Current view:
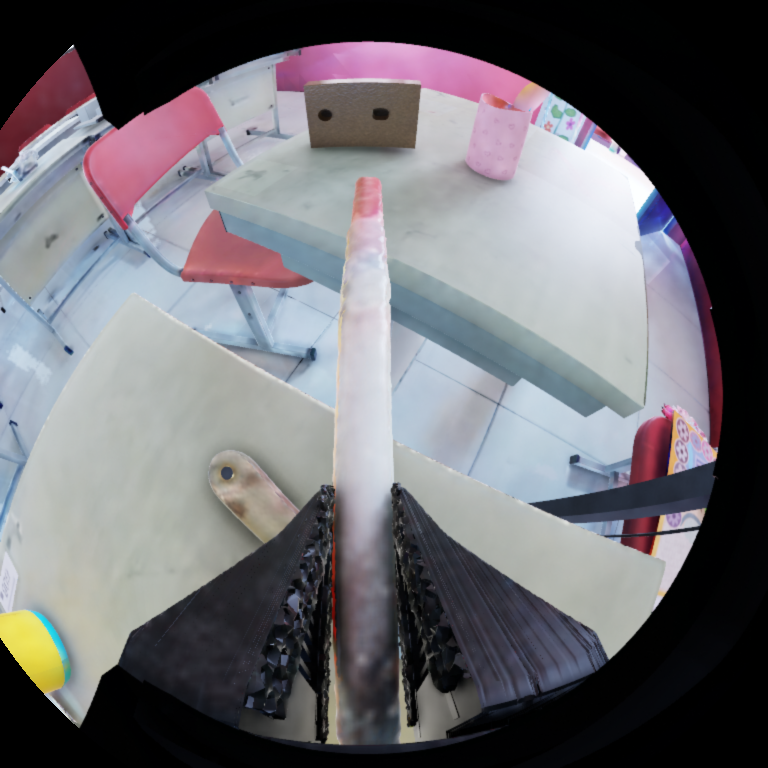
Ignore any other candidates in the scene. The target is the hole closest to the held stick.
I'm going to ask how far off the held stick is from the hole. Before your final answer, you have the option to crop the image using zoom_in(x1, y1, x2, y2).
zoom_in(250, 90, 450, 290)
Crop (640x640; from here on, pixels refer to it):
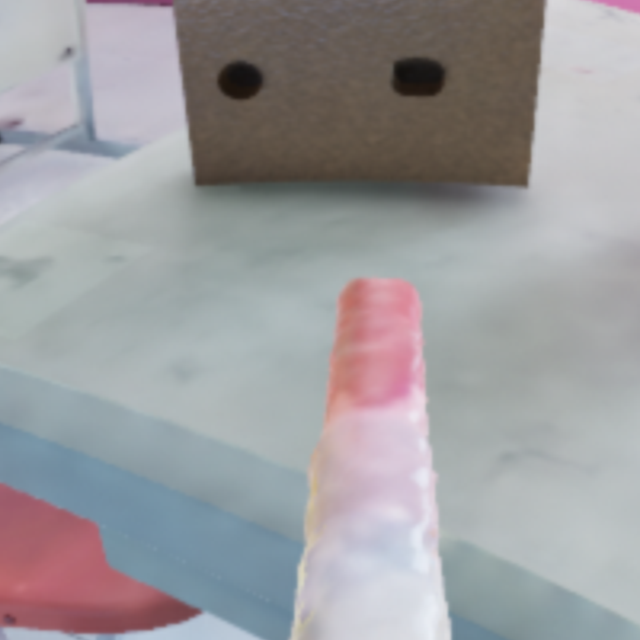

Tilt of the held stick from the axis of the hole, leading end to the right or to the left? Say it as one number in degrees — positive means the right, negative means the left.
-2

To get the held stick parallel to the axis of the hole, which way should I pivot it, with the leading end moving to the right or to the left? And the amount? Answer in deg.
2° right

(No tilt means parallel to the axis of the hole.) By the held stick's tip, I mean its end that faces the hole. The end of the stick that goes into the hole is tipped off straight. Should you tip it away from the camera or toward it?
toward
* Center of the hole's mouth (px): (417, 77)
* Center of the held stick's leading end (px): (379, 306)
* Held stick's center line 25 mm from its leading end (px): (377, 352)
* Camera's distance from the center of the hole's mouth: 41.8 cm
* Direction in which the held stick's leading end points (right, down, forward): [-0.02, -0.87, 0.50]

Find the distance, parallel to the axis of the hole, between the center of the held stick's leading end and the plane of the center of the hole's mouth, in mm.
Can't tell exactly at this size: roughly 177 to 220 mm. A closer look would help.
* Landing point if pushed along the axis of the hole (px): (416, 77)
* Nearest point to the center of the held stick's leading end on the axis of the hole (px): (379, 306)
